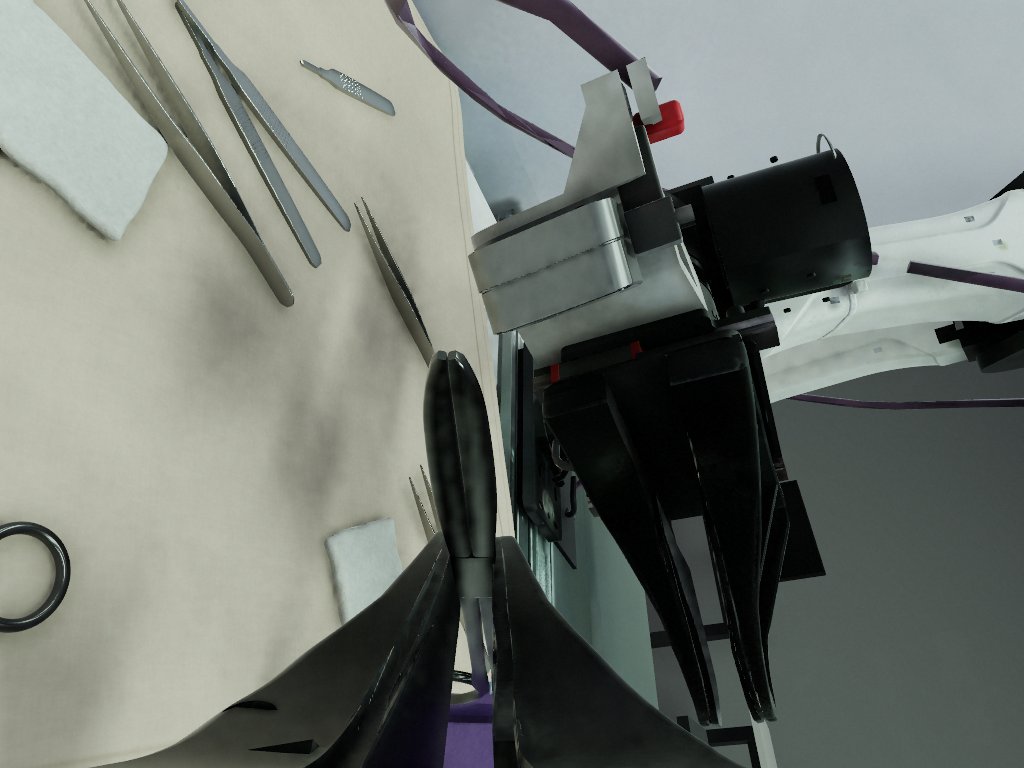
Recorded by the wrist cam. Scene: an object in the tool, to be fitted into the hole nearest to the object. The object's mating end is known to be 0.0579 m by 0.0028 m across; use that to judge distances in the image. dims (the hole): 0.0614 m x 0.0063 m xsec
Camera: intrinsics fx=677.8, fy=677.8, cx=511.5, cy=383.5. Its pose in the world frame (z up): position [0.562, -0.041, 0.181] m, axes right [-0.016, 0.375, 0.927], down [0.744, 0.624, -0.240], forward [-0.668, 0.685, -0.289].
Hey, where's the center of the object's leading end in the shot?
(492, 701)
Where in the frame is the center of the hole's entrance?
(491, 713)
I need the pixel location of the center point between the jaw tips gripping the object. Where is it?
(473, 527)
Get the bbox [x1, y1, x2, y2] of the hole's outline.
[400, 701, 582, 725]
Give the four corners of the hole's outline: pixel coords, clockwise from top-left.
(403, 701), (581, 705), (582, 725), (400, 721)
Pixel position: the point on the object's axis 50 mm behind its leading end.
(485, 649)
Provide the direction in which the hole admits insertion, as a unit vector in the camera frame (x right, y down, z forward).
[-0.01, 0.67, 0.74]
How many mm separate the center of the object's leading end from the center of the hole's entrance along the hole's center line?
29 mm
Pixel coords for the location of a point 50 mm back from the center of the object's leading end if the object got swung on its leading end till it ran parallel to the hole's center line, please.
(490, 637)
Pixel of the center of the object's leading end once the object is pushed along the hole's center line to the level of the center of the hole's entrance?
(493, 728)
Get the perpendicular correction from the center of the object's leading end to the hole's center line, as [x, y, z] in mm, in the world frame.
[-4.7, -0.2, -0.5]
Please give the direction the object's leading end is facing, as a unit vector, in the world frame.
[-0.06, 0.93, -0.37]
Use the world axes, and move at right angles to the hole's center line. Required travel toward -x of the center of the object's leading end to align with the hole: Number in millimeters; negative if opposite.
5
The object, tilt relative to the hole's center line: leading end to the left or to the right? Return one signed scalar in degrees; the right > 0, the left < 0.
1
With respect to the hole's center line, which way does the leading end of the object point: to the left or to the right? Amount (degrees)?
right, 1°
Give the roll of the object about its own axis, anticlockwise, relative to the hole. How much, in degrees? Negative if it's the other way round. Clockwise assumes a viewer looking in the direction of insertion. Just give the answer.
1
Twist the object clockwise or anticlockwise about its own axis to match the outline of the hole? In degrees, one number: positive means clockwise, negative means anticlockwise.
1
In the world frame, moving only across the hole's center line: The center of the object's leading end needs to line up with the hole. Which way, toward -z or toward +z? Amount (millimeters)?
0 mm
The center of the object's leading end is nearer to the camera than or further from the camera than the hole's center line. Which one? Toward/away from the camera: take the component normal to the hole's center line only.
nearer
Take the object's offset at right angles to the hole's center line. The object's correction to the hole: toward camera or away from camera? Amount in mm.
Away from camera, 5 mm.
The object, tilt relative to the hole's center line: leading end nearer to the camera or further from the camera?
further
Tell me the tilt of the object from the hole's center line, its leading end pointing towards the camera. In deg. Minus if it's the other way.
-3
